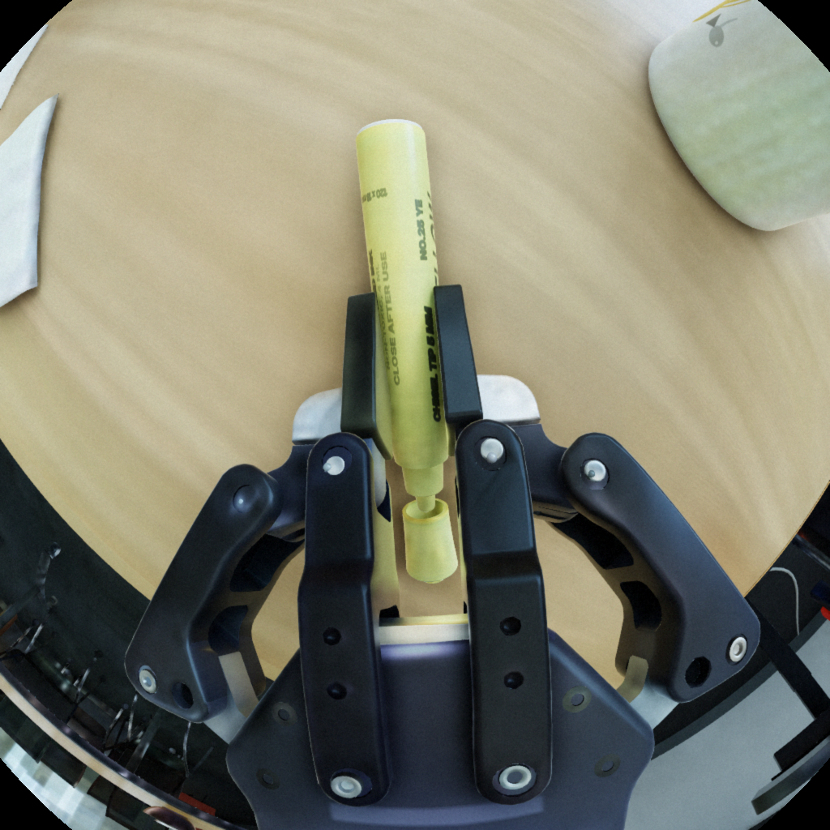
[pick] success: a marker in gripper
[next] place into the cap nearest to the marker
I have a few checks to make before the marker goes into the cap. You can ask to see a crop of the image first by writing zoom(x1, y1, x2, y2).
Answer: zoom(340, 410, 500, 570)
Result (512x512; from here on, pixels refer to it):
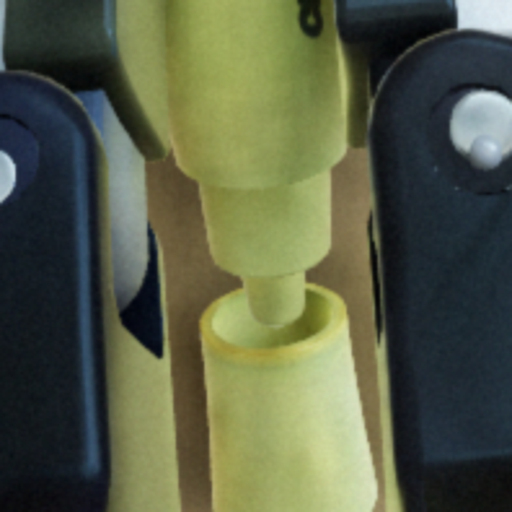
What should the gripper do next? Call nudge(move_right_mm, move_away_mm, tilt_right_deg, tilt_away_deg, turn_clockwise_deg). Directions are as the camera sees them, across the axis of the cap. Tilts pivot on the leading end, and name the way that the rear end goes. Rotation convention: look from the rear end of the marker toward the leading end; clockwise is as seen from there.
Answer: nudge(-0.4, 6.9, -1, 3, 0)
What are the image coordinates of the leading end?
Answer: (278, 328)
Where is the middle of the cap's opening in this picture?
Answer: (272, 316)
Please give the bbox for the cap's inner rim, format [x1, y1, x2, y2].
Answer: [213, 286, 332, 348]
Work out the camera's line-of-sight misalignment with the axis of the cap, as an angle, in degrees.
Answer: 60 degrees
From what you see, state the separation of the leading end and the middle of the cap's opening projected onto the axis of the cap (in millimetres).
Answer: 3 mm
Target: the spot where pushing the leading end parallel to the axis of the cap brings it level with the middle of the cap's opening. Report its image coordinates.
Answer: (281, 350)
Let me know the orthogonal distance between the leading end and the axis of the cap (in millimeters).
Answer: 7 mm
